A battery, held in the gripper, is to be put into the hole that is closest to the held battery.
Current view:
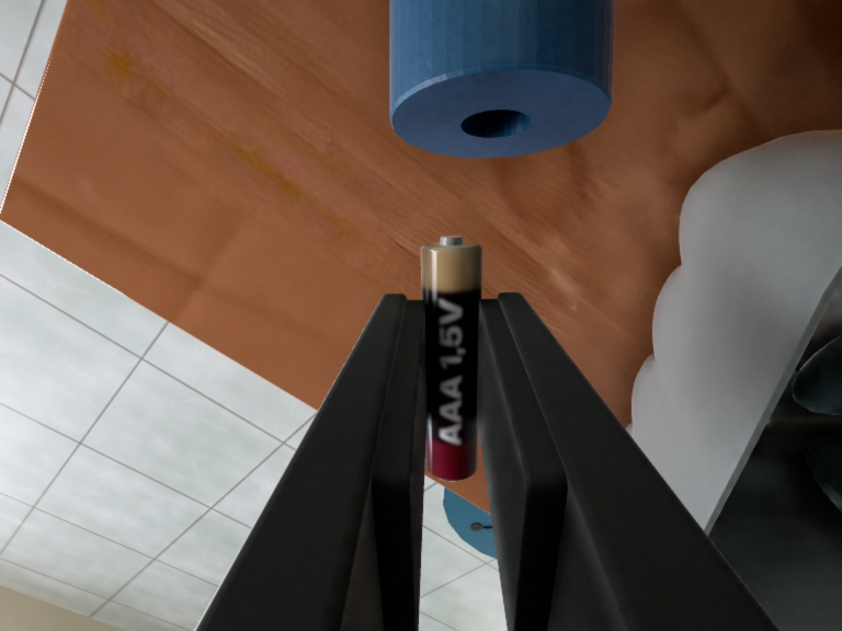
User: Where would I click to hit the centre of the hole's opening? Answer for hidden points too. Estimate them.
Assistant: [495, 124]

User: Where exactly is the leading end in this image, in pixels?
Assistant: [451, 236]

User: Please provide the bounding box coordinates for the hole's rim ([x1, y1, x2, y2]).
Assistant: [460, 109, 531, 137]

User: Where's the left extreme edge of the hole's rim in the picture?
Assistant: [460, 126]

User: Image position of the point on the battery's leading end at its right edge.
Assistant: [481, 236]

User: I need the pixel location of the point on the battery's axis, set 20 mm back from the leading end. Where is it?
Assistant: [451, 349]

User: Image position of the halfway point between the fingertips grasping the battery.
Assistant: [451, 356]

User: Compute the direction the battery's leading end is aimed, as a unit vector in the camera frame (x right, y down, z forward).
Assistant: [-0.02, -0.96, -0.28]

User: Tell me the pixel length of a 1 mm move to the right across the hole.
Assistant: 6.2

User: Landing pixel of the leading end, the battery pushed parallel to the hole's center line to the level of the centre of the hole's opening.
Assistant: [452, 124]

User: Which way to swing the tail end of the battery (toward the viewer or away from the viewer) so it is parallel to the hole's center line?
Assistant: Toward

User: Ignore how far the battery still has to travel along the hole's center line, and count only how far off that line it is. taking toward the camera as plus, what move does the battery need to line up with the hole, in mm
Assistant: -0.9 mm
